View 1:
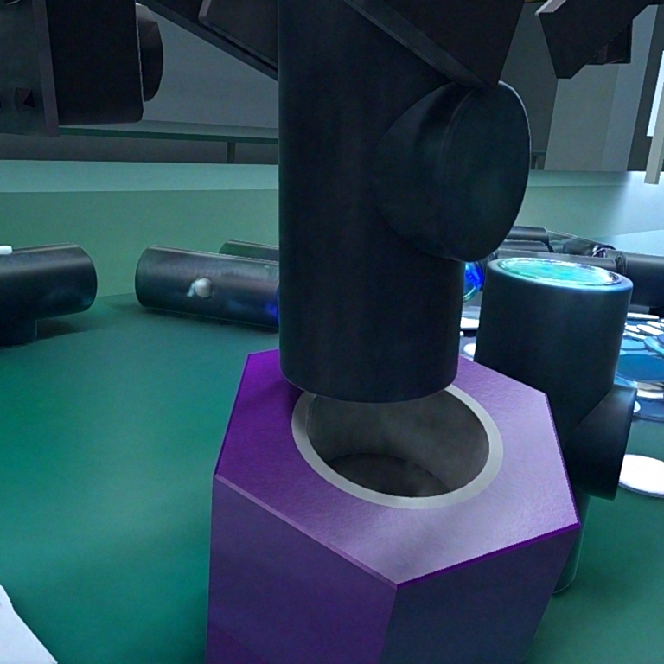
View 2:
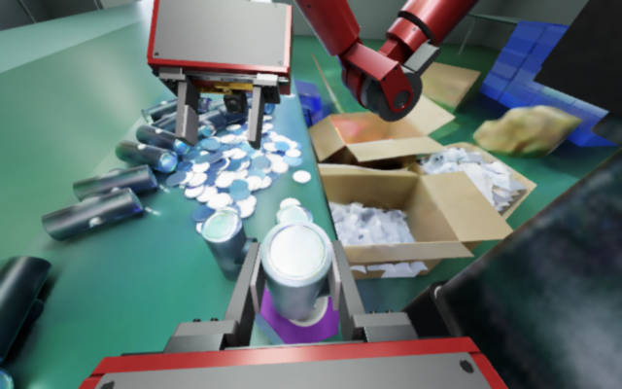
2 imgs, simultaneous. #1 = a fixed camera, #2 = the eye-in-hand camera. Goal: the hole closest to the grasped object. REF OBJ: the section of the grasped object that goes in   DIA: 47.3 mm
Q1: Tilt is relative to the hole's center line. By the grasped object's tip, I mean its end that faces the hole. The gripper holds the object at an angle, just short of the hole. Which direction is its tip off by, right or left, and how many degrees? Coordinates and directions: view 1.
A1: Right, 7 degrees

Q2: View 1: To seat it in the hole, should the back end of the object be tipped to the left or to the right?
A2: right

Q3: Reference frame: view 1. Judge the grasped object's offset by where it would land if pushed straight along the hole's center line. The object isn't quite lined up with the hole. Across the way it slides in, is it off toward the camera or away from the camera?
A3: away

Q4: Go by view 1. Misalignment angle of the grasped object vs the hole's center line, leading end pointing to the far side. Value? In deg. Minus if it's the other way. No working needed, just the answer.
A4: -13

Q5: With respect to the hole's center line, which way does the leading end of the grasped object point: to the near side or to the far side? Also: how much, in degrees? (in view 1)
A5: near side, 13 degrees
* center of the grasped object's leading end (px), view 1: (367, 370)
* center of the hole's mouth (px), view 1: (397, 429)
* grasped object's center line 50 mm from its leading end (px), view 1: (375, 182)
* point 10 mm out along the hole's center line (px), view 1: (403, 399)
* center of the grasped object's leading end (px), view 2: (294, 294)
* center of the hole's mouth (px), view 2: (304, 296)
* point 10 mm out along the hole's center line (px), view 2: (307, 295)
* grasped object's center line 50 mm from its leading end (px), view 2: (295, 278)
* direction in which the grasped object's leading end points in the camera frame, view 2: [-0.08, 0.63, 0.77]
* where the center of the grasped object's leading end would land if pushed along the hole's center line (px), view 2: (291, 296)
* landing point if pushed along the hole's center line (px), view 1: (362, 399)

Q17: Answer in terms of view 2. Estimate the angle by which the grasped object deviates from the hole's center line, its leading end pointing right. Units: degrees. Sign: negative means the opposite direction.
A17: 14

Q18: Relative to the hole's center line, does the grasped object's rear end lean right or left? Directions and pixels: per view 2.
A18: left
